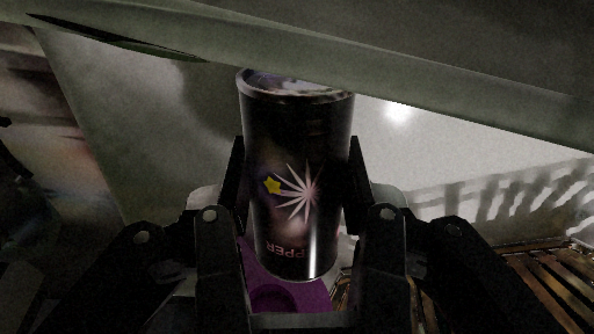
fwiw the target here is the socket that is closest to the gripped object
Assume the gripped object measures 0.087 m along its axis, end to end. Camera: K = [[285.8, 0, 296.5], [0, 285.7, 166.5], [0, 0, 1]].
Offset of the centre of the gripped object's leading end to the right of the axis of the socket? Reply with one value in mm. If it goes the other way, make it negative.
+20
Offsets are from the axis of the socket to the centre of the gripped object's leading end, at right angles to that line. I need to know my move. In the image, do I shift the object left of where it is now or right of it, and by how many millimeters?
Left of it, 20 mm
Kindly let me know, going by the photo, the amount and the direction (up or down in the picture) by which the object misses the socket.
Up, 14 mm
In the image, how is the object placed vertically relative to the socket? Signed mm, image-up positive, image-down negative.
+14 mm
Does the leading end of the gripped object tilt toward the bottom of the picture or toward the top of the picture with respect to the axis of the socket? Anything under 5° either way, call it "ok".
Down
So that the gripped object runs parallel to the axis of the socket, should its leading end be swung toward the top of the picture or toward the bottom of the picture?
Up
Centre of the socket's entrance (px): [269, 314]
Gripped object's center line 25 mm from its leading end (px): [296, 209]
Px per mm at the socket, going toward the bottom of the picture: 1.5
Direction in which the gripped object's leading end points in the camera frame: [0.00, 0.83, 0.56]
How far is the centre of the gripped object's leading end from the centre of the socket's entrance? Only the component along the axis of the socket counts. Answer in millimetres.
Unclear from nearly end-on: about 80 to 105 mm. A look from the side would help.
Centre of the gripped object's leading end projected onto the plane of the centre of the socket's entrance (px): [296, 294]
